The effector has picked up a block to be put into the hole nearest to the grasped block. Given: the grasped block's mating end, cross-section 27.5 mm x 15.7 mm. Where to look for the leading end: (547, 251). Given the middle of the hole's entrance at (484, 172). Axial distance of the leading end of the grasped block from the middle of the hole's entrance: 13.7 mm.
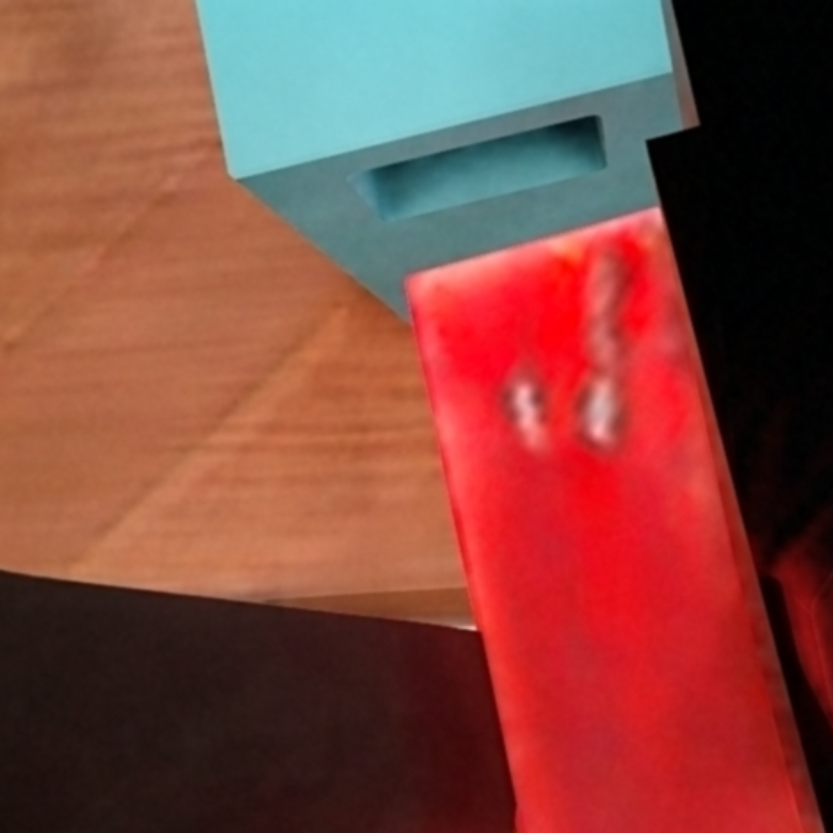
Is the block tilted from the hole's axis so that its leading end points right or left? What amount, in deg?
right, 0.3 deg

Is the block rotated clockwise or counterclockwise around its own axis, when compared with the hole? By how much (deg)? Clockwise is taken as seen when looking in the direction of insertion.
counterclockwise, 9.2 deg

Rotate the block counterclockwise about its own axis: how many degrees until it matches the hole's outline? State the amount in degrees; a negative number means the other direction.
-9.2

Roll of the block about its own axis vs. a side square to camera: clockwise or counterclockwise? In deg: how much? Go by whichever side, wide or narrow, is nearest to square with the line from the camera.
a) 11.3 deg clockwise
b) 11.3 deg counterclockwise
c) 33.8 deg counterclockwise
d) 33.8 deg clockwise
b

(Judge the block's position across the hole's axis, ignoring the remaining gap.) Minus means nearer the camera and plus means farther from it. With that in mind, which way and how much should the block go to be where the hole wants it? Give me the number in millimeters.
+9.4 mm

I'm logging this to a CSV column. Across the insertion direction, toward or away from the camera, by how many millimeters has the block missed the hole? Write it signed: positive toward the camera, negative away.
9.4

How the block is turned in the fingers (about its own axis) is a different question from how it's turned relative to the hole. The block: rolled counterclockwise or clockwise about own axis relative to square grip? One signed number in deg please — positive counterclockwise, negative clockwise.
1.9

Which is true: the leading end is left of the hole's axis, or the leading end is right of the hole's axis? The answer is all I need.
right

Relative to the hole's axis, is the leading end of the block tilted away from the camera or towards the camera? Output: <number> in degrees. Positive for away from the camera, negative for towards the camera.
-2.4

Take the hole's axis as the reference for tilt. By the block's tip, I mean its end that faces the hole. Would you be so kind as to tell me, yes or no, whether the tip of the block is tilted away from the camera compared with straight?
No
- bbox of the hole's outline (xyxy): [343, 112, 607, 223]
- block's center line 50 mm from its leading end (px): (651, 727)
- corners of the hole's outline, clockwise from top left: (343, 175), (602, 112), (607, 169), (384, 223)
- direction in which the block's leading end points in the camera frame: [-0.21, -0.97, 0.07]
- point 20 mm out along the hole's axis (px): (521, 337)
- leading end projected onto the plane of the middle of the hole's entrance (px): (519, 129)
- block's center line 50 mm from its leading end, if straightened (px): (656, 731)
